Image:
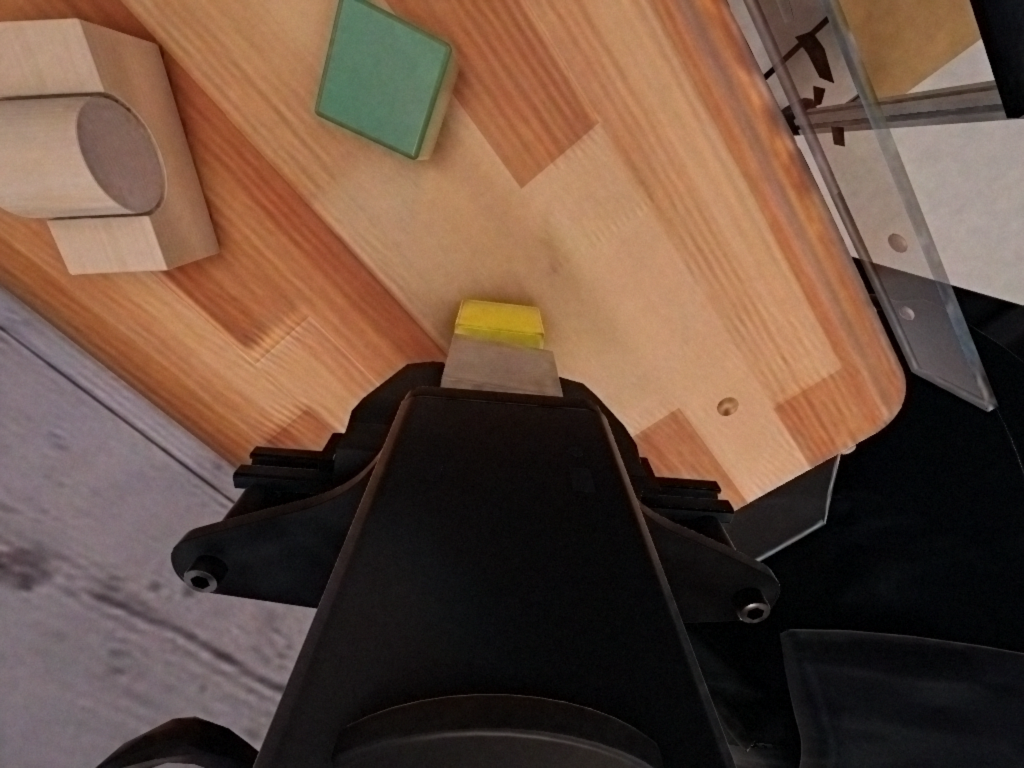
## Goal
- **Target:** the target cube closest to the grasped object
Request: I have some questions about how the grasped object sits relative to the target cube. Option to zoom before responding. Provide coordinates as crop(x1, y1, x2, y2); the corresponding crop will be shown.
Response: crop(420, 290, 600, 470)
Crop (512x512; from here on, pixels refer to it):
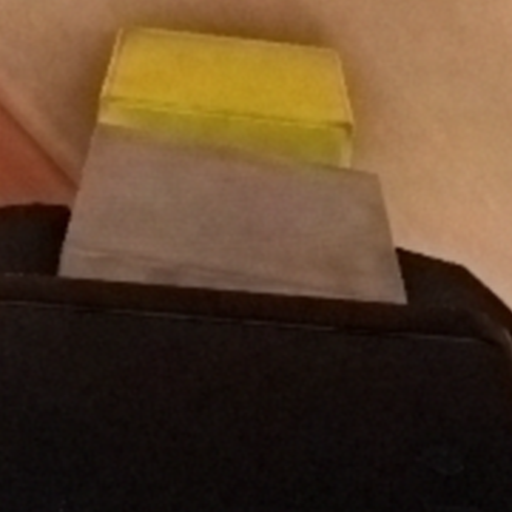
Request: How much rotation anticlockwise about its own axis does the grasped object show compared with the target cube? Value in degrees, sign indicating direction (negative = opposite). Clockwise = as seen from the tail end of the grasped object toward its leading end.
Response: -4.7
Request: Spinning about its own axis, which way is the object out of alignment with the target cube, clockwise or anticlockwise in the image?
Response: It's out clockwise.
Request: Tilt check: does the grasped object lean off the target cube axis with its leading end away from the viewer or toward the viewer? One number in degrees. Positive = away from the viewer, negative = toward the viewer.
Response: -1.4
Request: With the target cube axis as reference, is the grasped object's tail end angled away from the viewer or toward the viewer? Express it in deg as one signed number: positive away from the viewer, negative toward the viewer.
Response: 1.4
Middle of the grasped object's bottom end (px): (213, 267)
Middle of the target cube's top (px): (215, 226)
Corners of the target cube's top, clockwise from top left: (97, 95), (358, 123), (322, 346), (81, 322)
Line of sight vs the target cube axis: 24.0°
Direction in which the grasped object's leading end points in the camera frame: [-0.01, -0.46, 0.89]
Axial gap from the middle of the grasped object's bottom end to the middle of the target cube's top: 11.7 mm
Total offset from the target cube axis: 0.4 mm
